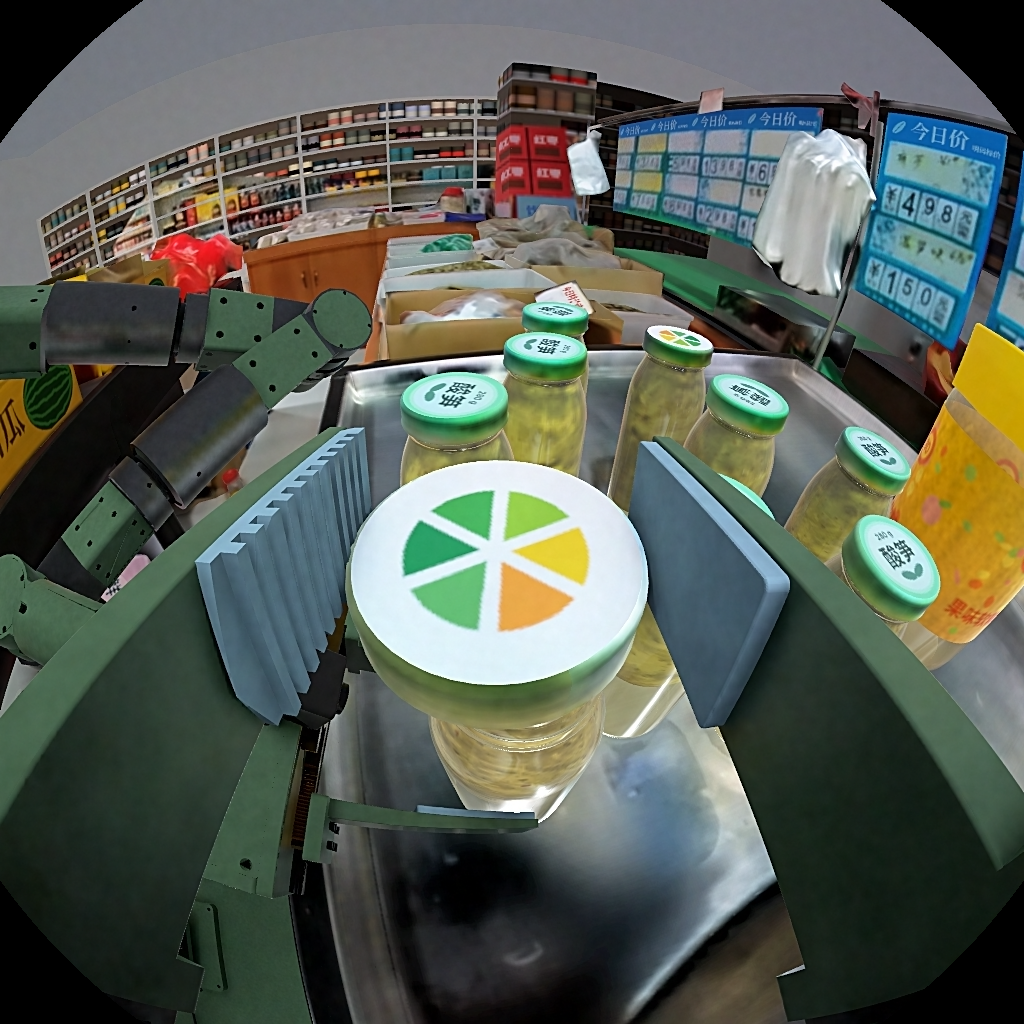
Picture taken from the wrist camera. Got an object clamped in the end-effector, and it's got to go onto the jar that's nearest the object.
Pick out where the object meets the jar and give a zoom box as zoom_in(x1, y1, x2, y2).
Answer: zoom_in(270, 420, 760, 910)
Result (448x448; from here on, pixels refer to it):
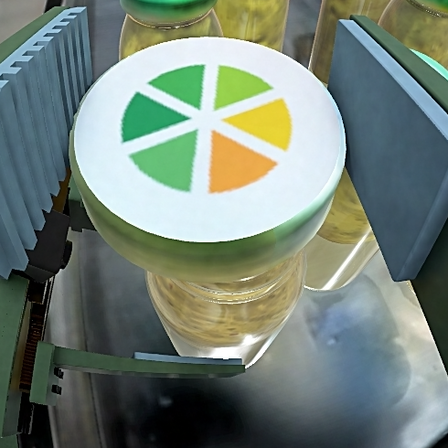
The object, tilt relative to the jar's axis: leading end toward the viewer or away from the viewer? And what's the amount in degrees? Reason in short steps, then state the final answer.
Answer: If it were straight, the object would be seen about 36° from end-on
It's seen about 36° from end-on
Its rear end leans 36 - 36 = 0°
=> 0°
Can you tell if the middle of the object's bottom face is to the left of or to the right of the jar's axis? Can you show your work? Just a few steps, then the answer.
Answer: Leading end at (207, 160), jar at (230, 209)
Gap along the axis ≈ 34.1 mm
Pushed straight on, it lands at (208, 233)
Its miss has a component of 21.4 px to the left
Scale that way ≈ 3.62 px/mm
Offset = 21.4 / 3.62 = 5.9 mm
=> left
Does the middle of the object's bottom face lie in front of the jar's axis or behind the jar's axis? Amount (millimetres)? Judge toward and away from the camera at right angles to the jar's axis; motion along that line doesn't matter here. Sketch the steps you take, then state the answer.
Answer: Leading end at (207, 160), jar at (230, 209)
Gap along the axis ≈ 34.1 mm
Pushed straight on, it lands at (208, 233)
Its miss has a component of 25.5 px toward the viewer
Scale that way ≈ 3.14 px/mm
Offset = 25.5 / 3.14 = 8.1 mm
=> in front, 8.1 mm
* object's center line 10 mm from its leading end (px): (206, 128)
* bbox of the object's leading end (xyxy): [80, 74, 335, 283]
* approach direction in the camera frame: [-0.02, 0.74, 0.68]
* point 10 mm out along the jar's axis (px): (232, 190)
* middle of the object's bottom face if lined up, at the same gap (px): (237, 131)
